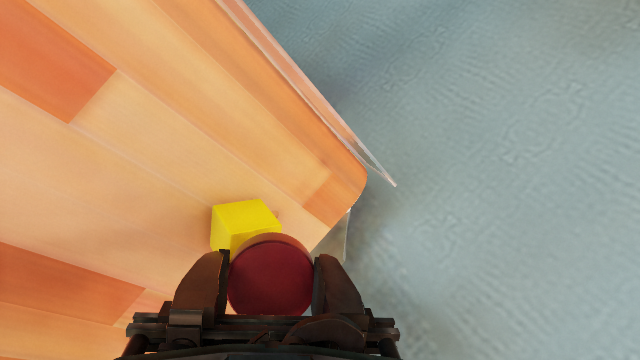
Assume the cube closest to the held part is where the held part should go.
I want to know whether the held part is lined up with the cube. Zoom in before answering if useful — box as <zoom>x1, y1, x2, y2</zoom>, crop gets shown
<zoom>170, 170, 320, 320</zoom>
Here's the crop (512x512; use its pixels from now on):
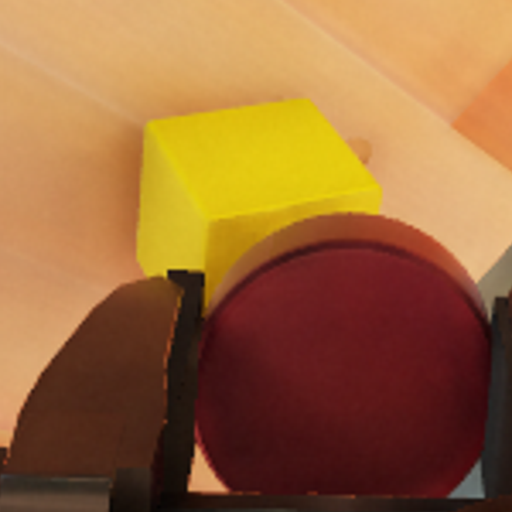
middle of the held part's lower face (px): (347, 348)
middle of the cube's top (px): (290, 278)
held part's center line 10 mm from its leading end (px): (346, 375)
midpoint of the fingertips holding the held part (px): (347, 352)
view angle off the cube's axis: 47 deg
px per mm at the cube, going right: 6.5
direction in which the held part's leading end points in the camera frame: [-0.12, -0.13, 0.98]
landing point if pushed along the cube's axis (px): (291, 266)
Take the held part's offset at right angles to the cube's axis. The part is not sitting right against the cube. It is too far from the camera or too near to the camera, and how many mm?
Too near to the camera, by 2 mm.
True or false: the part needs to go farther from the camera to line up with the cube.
True
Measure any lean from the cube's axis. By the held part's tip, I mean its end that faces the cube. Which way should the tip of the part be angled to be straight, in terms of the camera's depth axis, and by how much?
Toward the camera, 33°
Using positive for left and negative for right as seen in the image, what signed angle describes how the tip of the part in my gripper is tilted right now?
-12°
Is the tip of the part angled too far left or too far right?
Too far right
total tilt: 35 deg
